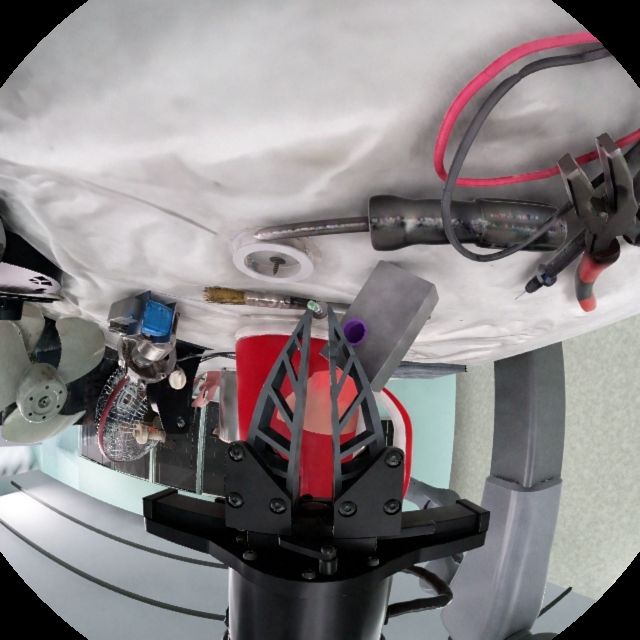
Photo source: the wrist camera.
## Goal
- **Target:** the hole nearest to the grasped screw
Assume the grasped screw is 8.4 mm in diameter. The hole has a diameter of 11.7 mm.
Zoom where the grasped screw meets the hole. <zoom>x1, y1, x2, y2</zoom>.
<zoom>300, 270, 400, 370</zoom>
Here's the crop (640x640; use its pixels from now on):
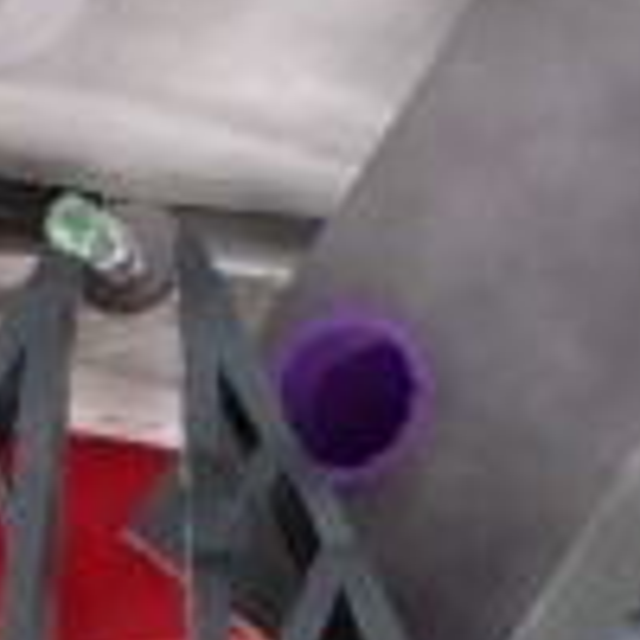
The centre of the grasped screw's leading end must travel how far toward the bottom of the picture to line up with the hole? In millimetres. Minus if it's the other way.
3.2
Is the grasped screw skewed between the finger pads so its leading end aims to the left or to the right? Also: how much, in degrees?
Right, 31 deg
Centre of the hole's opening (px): (345, 395)
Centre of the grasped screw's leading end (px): (143, 268)
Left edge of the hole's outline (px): (278, 406)
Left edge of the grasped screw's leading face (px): (95, 279)
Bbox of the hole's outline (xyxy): [279, 325, 413, 467]
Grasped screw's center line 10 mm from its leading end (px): (60, 214)
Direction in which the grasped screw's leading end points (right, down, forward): [0.54, 0.32, 0.78]
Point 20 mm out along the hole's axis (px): (232, 322)
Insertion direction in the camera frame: [0.49, 0.29, 0.82]
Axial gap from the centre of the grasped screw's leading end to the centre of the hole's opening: 24.8 mm
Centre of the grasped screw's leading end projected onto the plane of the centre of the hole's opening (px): (294, 365)
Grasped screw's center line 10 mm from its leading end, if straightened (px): (67, 219)
